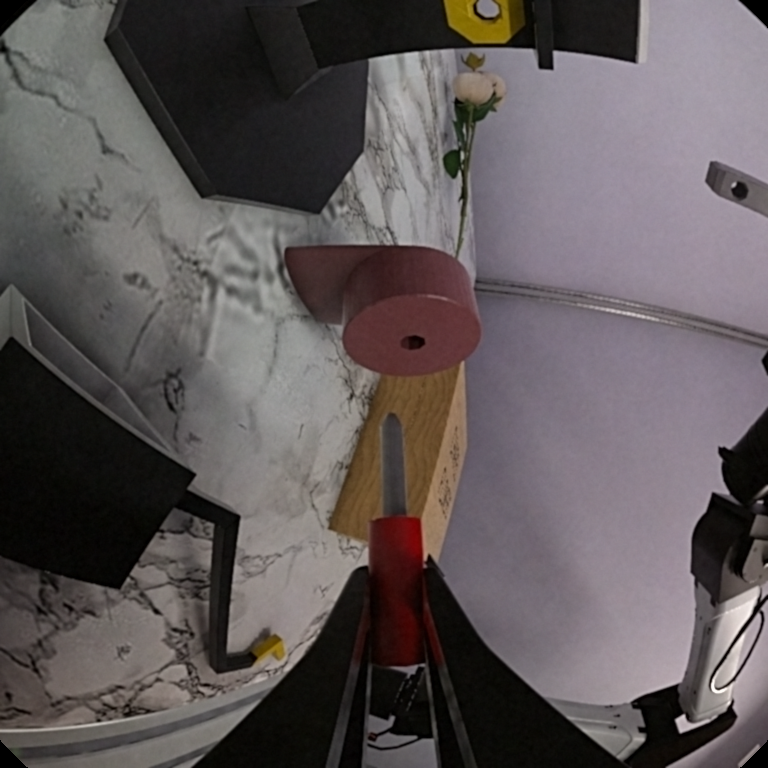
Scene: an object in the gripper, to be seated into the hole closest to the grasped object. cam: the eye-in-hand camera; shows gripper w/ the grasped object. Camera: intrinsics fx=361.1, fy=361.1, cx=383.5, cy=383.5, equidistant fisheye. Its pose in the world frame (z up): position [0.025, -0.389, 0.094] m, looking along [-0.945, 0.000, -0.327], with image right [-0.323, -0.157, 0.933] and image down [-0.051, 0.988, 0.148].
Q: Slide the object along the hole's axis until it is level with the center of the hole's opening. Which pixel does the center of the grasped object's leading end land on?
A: [388, 340]
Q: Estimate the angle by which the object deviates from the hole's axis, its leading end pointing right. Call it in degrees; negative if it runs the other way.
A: -1
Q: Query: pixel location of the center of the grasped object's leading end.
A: [391, 414]
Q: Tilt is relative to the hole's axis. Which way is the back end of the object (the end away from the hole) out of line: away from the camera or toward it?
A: Toward it
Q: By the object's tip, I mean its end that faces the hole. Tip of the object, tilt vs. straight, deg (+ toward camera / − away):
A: -6°
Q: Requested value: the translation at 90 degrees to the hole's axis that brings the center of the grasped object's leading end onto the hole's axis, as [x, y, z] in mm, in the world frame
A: [-4.8, -0.7, 8.0]
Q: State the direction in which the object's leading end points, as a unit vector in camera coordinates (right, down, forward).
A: [-0.03, -0.83, 0.56]
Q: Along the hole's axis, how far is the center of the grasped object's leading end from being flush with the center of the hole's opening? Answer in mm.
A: 30 mm
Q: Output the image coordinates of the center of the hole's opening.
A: [412, 342]
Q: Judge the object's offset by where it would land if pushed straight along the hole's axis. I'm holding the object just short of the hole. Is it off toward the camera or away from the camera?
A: It's off toward the camera.
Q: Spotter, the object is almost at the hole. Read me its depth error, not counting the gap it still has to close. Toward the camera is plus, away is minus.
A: +3 mm
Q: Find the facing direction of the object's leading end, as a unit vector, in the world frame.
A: [-0.47, -0.82, -0.33]
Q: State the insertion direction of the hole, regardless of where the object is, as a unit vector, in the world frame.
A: [-0.39, -0.87, -0.31]
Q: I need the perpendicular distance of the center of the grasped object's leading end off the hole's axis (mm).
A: 9 mm
